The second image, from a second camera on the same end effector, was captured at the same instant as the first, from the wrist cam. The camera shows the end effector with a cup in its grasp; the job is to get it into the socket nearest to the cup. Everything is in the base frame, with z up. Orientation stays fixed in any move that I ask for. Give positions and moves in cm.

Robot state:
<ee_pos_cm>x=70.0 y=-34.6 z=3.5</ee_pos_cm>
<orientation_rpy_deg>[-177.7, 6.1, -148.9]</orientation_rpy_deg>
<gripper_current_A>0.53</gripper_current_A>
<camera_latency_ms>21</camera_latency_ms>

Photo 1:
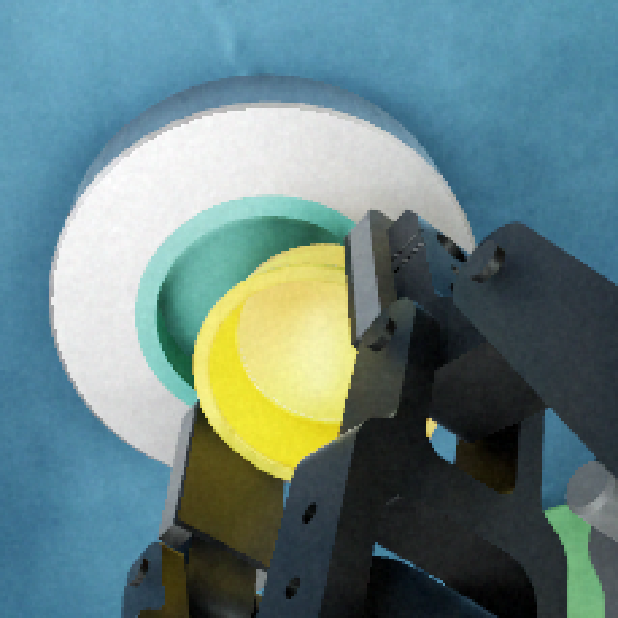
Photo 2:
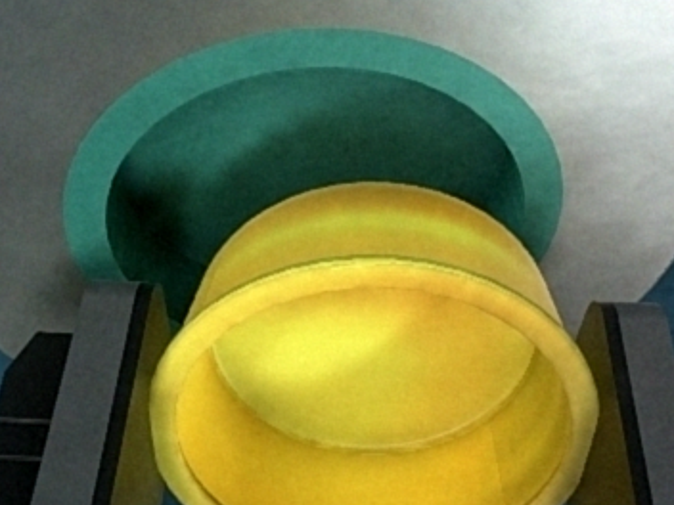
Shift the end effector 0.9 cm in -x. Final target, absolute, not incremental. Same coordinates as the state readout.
x=69.1 y=-34.6 z=3.5

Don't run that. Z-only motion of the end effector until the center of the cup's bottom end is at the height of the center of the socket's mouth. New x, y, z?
x=70.0 y=-34.6 z=3.0
